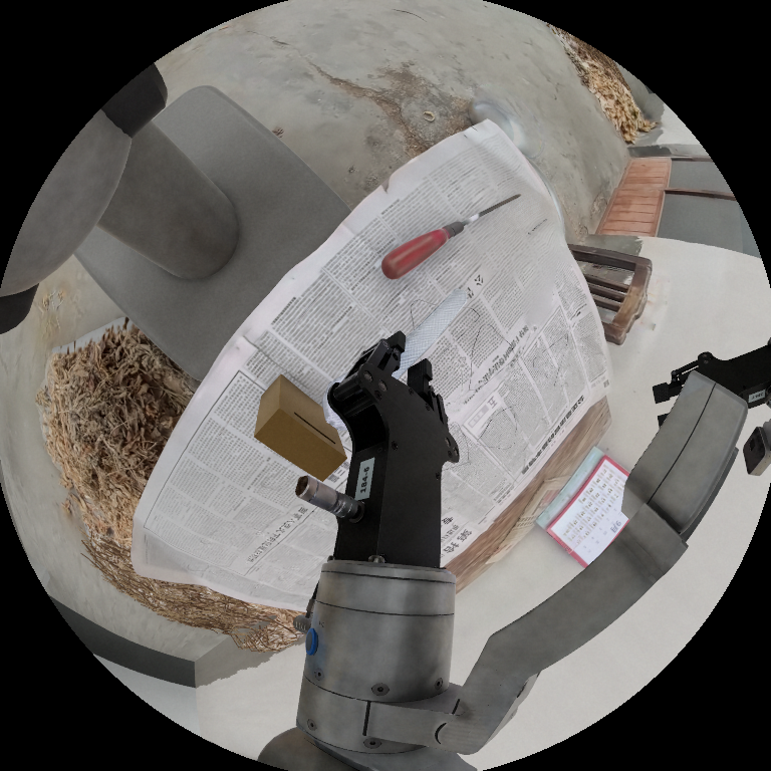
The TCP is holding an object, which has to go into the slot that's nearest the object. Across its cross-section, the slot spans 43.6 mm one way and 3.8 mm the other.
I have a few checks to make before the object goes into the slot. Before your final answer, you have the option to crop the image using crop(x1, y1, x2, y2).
crop(250, 200, 530, 480)
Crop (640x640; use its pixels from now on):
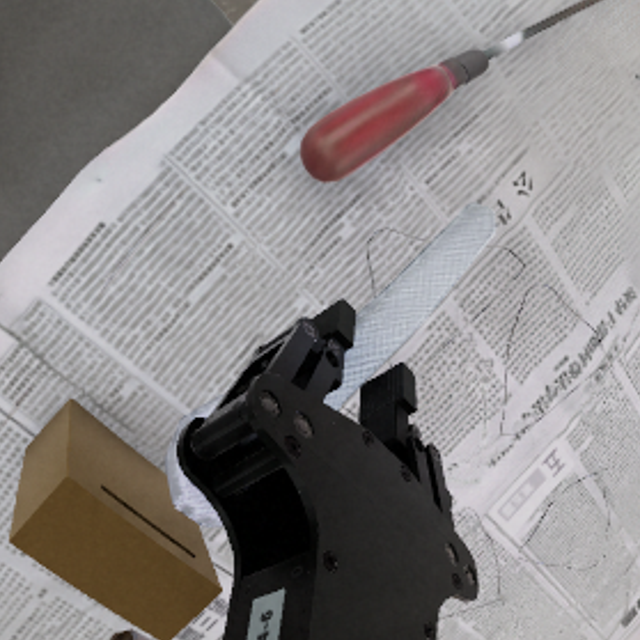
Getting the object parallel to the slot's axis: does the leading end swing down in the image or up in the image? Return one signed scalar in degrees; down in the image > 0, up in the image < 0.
0
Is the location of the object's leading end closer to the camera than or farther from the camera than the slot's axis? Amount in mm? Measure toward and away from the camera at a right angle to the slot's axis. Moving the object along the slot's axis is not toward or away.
Unclear from this view: probably between 4.0 mm farther and 16.0 mm farther. I'd look again from closer, or from another side.
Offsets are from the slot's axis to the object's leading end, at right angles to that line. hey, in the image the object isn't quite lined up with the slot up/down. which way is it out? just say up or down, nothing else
down
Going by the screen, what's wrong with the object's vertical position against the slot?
It's low
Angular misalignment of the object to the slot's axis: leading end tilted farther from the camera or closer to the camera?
Farther
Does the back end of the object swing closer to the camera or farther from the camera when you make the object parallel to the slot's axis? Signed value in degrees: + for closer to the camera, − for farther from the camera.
-6
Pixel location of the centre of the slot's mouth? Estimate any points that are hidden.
(149, 523)
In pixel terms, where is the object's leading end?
(187, 516)
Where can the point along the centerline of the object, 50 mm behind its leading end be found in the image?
(289, 415)
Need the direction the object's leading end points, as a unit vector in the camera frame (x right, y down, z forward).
[-0.71, 0.70, 0.12]
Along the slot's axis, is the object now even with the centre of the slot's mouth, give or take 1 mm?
No
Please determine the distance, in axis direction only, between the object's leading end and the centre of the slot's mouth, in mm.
9.3 mm
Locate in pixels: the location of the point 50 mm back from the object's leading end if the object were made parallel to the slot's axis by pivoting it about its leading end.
(290, 413)
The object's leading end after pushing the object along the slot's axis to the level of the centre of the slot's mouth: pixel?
(169, 534)
